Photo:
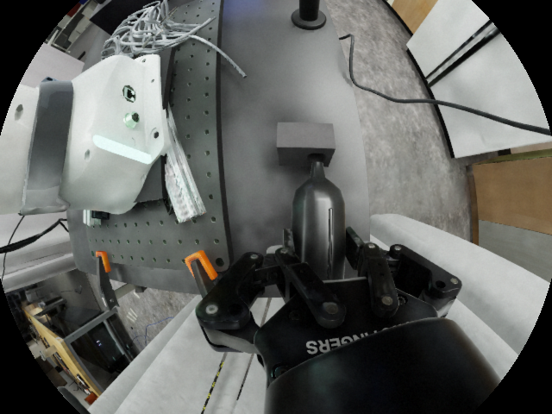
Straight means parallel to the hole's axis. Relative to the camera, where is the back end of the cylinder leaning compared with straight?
Away from the camera
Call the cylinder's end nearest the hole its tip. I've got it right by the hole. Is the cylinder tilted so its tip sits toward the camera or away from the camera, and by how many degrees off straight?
Tip toward the camera, 9°
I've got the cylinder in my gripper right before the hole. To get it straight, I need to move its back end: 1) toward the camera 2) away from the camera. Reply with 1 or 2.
1
